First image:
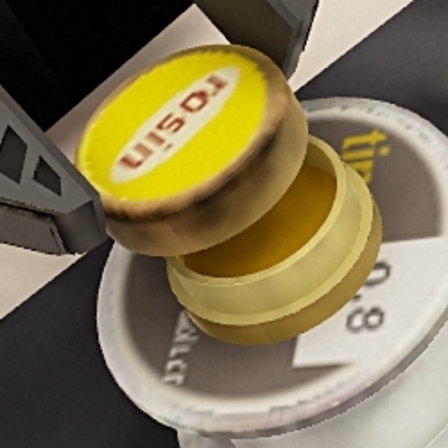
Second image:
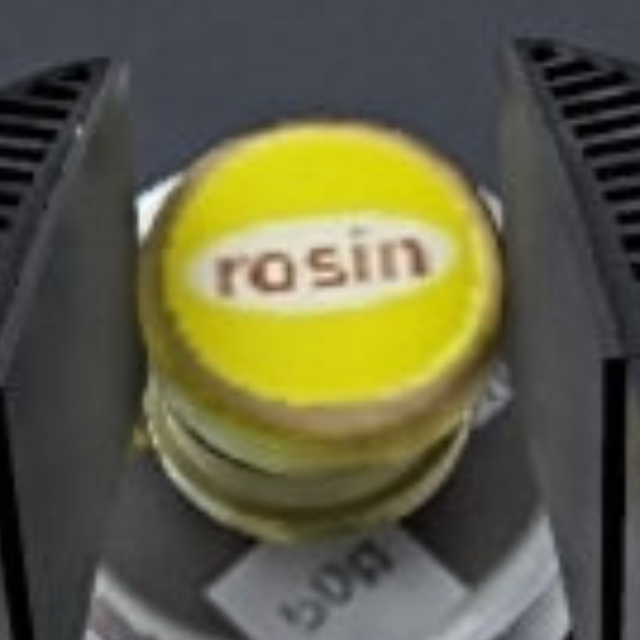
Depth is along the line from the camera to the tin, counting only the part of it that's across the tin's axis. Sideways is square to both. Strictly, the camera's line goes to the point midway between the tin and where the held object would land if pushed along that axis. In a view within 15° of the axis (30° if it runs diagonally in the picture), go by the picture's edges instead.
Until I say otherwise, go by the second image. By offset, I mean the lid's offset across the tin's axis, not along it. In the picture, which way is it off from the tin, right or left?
right

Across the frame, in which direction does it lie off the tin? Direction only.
right

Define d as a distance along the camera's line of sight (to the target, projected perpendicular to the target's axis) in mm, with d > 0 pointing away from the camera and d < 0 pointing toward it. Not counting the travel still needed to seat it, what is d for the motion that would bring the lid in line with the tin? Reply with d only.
2.8
